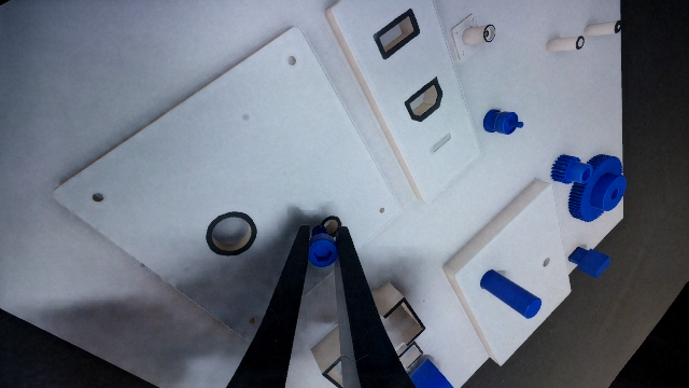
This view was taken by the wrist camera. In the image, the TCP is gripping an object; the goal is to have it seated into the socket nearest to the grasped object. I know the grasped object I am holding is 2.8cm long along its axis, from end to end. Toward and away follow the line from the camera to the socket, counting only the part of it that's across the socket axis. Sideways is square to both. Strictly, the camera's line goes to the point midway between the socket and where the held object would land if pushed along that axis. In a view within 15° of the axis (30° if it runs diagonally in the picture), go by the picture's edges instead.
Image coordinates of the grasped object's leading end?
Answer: (319, 232)
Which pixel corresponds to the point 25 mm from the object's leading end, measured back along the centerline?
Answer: (321, 250)
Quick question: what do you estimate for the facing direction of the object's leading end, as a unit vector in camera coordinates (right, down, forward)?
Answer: [-0.11, -0.18, 0.98]
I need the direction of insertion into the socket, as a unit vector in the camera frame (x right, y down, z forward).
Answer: [-0.44, -0.31, 0.84]
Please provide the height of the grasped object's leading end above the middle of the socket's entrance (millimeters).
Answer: 2.6 mm
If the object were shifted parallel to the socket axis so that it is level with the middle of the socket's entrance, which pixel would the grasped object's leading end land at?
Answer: (317, 230)
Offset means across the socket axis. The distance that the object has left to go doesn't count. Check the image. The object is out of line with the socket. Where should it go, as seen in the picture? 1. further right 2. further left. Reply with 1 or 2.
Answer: 1
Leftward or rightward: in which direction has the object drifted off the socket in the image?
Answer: Leftward
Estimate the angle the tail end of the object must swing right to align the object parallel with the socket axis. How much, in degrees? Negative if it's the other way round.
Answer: 9
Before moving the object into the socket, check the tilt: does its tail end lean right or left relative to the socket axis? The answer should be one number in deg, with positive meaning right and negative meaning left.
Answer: -9
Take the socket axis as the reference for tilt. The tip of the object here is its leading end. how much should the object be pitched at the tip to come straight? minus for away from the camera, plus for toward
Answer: +20°
